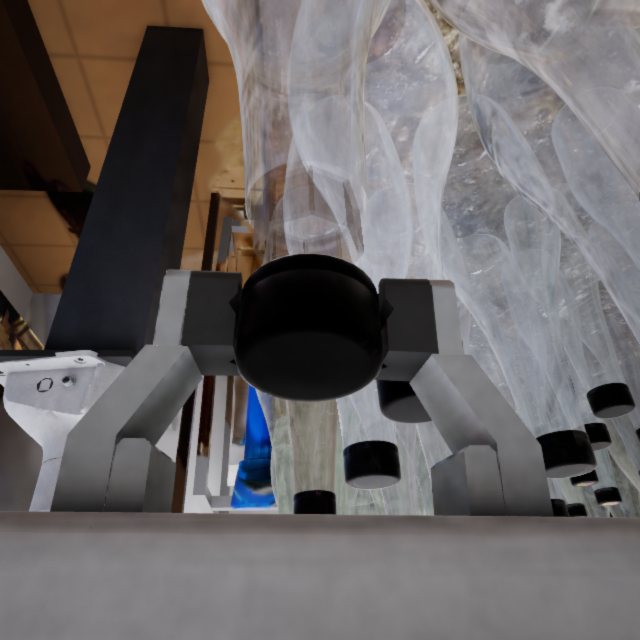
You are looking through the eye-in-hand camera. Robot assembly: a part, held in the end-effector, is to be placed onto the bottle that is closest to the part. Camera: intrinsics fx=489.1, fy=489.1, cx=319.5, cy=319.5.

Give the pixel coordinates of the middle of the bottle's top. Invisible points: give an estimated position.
(309, 251)

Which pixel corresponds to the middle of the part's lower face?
(309, 301)

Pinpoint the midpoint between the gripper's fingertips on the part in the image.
(310, 282)

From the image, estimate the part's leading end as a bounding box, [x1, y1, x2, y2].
[241, 252, 377, 340]

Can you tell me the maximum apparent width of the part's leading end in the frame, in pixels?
136

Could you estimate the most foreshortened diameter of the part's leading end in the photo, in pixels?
88

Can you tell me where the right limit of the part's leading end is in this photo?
(377, 300)

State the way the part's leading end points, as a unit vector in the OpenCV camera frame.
[-0.01, -0.79, 0.62]

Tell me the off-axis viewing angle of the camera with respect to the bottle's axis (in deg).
48

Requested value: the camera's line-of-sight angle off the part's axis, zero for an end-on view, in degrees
50

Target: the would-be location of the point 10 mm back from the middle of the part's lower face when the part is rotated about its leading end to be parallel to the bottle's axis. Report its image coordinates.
(310, 339)

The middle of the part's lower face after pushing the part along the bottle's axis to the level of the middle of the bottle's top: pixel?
(308, 268)

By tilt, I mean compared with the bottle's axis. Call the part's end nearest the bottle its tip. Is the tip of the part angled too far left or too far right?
Too far right

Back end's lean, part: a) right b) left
b

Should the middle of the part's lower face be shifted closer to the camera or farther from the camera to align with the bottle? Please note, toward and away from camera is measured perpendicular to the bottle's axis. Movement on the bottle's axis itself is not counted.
closer

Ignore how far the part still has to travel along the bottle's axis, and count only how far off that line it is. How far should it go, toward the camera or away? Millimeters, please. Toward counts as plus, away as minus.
+6.1 mm

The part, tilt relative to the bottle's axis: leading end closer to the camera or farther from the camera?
farther

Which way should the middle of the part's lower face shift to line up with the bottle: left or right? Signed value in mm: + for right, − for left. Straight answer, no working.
0.3
